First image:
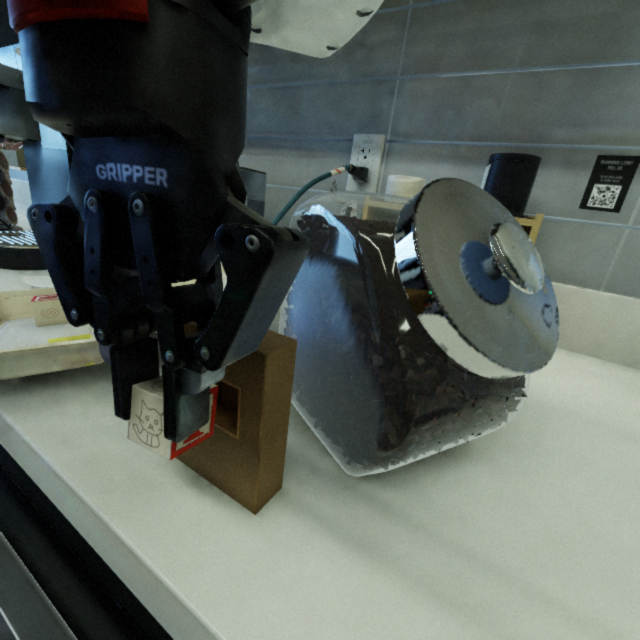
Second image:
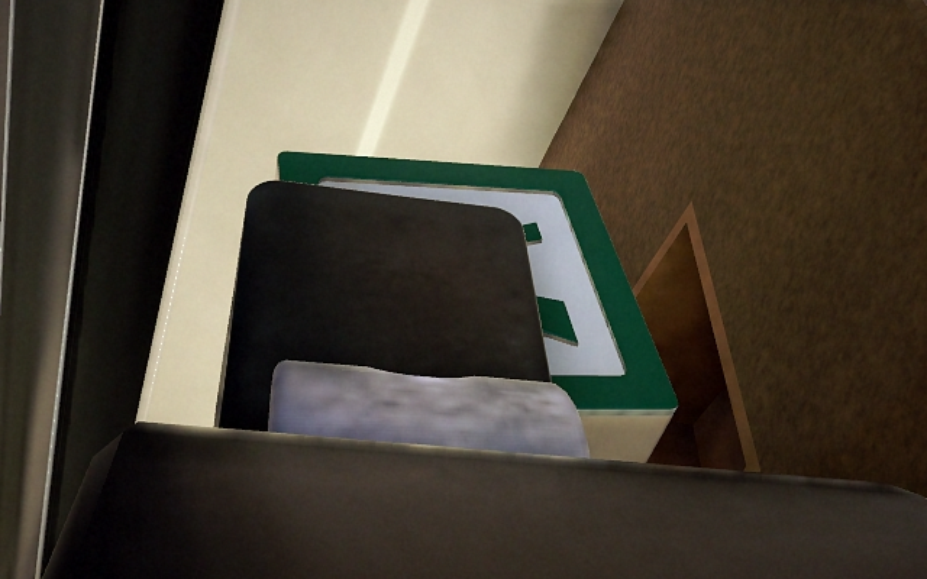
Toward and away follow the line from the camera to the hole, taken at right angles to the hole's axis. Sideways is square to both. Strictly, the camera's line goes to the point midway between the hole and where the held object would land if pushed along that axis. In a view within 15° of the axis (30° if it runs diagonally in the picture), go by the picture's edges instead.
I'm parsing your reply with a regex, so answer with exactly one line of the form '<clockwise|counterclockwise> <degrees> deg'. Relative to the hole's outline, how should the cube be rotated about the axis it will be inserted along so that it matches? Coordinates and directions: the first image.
clockwise 2 deg
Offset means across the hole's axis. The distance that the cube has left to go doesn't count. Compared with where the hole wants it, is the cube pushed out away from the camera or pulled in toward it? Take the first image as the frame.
Pushed out
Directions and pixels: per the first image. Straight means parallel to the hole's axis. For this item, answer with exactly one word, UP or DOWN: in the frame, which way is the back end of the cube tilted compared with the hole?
UP
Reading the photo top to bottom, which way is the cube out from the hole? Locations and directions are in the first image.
Toward the top
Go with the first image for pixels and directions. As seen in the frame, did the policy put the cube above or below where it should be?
Above
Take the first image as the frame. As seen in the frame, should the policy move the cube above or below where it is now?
Below
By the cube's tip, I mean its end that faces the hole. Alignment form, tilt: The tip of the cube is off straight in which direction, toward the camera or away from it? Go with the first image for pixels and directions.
The tip is off straight by 11° away from the camera.
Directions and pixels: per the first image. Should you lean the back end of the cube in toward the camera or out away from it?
away
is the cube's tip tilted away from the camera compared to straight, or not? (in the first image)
yes
